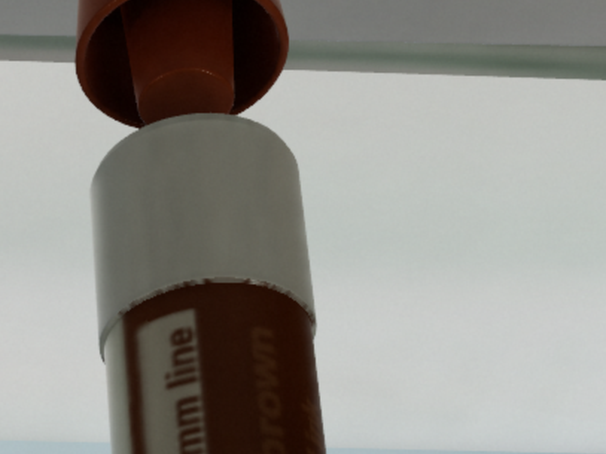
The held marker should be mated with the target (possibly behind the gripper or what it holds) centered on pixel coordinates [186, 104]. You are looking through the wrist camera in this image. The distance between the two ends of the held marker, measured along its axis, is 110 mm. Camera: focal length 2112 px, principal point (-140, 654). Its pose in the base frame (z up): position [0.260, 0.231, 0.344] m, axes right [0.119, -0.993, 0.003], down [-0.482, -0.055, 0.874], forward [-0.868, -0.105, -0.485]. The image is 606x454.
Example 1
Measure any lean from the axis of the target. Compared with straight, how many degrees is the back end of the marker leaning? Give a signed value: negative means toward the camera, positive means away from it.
+4.0°
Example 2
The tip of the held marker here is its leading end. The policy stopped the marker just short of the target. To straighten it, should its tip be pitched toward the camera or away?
Its tip should be pitched away from the camera.
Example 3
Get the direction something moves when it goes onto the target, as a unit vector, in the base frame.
[0.00, 0.00, -1.00]
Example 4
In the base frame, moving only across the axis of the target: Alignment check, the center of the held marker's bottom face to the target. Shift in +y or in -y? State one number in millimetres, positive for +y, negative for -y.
-0.1
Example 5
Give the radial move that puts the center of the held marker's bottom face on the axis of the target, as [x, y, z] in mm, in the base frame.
[-0.1, -0.1, 0.0]
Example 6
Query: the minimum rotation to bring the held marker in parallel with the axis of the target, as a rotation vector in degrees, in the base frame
[-1, 4, 0]
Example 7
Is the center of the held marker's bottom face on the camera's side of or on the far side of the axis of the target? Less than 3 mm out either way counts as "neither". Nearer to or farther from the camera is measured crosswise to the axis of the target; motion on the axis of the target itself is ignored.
neither
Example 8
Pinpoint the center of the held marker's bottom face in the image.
(192, 176)
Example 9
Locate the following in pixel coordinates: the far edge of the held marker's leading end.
(198, 237)
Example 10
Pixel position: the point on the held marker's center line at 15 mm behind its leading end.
(206, 323)
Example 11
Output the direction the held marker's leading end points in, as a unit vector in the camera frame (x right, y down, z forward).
[-0.01, -0.91, 0.42]
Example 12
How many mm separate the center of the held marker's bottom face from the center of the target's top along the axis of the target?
8.2 mm
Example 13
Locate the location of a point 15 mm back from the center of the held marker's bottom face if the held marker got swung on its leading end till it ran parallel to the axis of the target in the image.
(206, 315)
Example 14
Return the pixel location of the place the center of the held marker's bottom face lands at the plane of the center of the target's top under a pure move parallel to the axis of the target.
(184, 104)
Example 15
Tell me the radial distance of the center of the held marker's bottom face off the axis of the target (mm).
0.2
